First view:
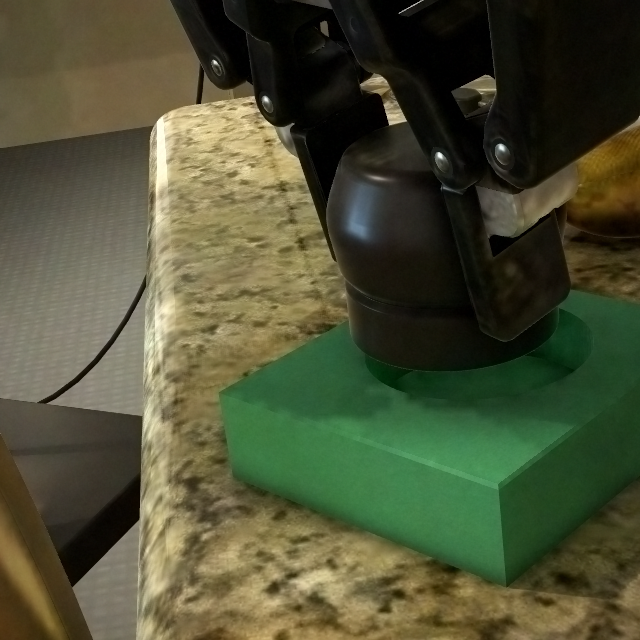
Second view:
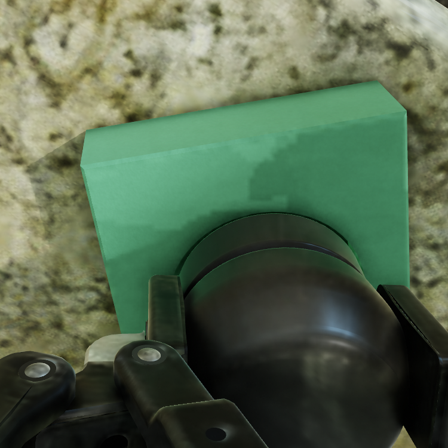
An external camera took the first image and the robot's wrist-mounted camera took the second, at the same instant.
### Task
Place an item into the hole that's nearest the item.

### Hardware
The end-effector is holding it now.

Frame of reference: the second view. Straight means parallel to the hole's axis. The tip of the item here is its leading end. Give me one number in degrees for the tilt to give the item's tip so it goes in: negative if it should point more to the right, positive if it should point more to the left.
+1.7°
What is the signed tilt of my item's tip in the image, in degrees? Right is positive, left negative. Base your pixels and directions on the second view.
1.7°
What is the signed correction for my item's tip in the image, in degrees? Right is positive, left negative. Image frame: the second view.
-1.7°
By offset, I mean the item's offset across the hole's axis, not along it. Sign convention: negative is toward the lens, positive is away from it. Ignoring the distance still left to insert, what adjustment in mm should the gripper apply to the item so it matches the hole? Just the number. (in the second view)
8.5
